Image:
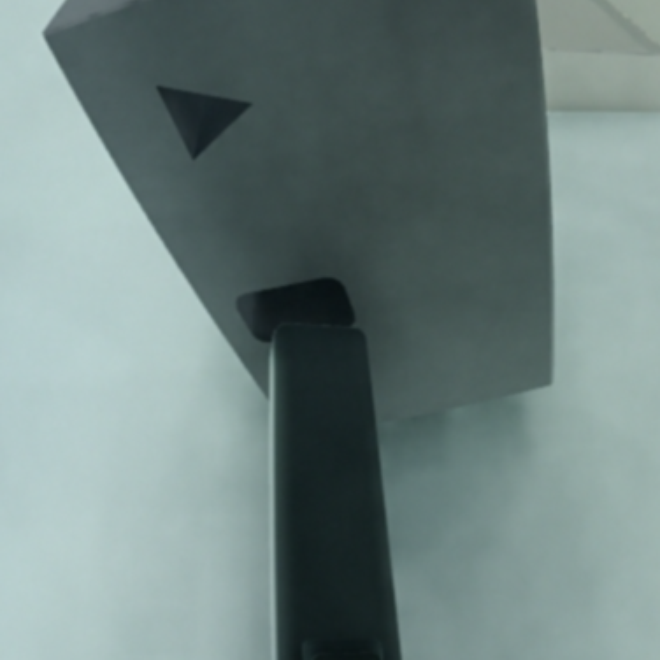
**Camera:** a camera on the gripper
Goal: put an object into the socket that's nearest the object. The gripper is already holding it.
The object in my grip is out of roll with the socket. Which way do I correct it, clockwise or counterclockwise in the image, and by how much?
Counterclockwise, by 23°.

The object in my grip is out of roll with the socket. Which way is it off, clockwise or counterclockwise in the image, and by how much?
Clockwise, by 23°.

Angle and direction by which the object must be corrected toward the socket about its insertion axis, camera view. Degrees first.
23° counterclockwise

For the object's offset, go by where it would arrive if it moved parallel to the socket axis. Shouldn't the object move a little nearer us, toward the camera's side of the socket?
Yes

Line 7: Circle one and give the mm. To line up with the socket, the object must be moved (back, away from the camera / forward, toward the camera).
Forward, toward the camera, 2.0 mm

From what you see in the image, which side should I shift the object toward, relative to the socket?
The left
